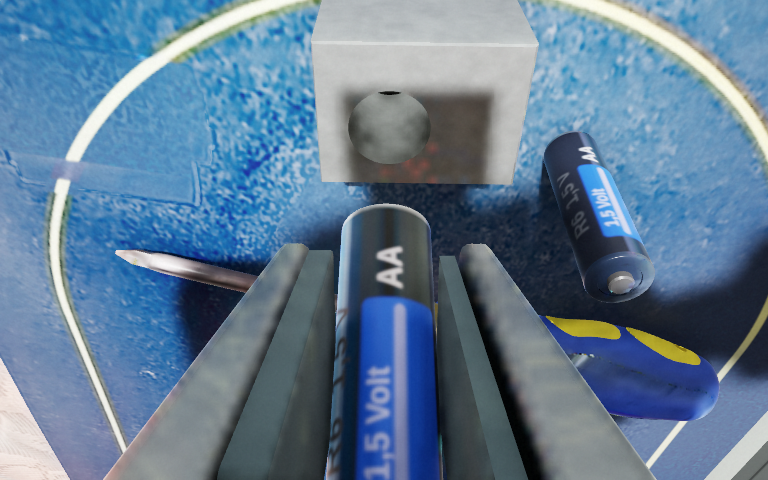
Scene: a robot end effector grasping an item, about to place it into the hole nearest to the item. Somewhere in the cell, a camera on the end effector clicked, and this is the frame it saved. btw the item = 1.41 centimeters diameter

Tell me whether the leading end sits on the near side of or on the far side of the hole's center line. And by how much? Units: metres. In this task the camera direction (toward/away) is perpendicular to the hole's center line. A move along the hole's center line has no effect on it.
0.0025 m to the far side
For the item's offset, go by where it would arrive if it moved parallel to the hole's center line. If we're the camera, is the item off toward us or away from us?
away from us
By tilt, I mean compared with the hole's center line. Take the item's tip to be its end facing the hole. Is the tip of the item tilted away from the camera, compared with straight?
No
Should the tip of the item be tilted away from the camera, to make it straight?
Yes
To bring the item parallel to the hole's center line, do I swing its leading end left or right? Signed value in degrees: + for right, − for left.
+0.3
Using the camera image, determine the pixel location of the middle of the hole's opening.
(389, 129)
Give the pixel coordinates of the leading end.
(386, 228)
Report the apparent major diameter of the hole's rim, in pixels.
83
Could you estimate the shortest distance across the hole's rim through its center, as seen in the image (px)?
72
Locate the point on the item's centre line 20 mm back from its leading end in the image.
(385, 343)
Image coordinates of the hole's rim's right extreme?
(430, 129)
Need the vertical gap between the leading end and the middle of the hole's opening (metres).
0.0272
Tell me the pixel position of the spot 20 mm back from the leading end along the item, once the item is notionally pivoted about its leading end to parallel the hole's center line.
(385, 324)
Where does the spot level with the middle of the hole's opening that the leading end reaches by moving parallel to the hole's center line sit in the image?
(387, 140)
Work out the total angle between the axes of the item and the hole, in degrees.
13.4
